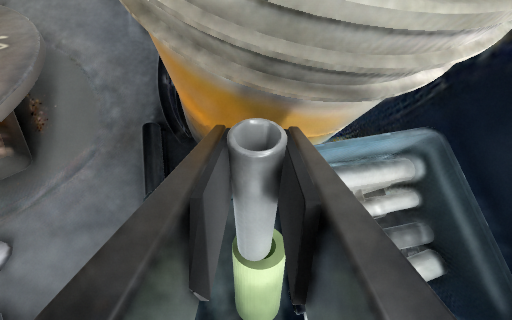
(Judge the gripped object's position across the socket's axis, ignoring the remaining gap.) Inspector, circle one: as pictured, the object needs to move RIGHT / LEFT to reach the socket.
Right
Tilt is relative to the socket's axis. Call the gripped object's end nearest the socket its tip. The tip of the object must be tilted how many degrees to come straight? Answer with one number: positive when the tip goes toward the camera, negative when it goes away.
+15°
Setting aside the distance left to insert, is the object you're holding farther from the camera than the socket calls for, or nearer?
Nearer
